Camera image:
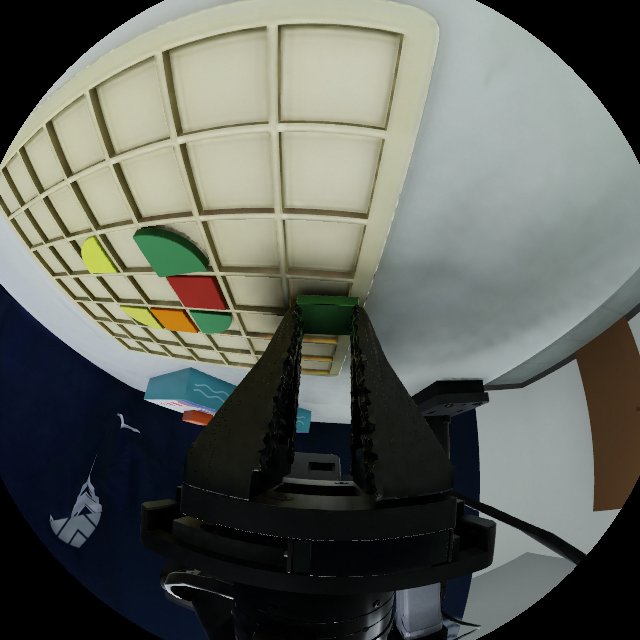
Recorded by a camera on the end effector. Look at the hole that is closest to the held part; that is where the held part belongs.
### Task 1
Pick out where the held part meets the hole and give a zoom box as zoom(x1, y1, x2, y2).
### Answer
zoom(220, 210, 390, 380)
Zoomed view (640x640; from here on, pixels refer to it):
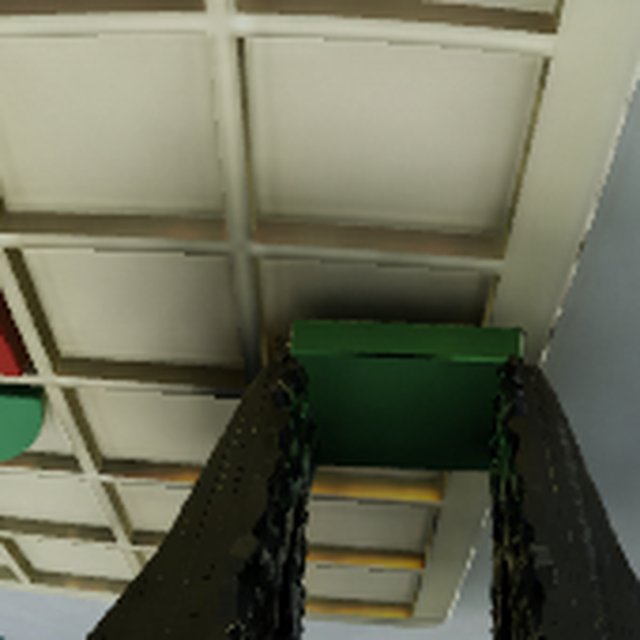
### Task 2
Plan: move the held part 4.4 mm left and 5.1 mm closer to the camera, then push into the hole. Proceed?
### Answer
Not yet. Twist the held part 2° clockwise, as seen from its back end. Then make that move, and slide it straight in.
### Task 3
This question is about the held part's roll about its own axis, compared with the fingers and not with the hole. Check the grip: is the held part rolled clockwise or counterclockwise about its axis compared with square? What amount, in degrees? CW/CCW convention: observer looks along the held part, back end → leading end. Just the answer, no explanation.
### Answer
clockwise, 2°
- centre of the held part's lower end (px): (404, 386)
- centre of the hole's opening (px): (370, 338)
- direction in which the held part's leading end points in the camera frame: [0.05, -0.85, 0.53]
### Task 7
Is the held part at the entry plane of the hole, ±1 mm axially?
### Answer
no
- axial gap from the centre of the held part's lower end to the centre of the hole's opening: 3.3 mm
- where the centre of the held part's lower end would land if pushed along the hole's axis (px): (405, 364)
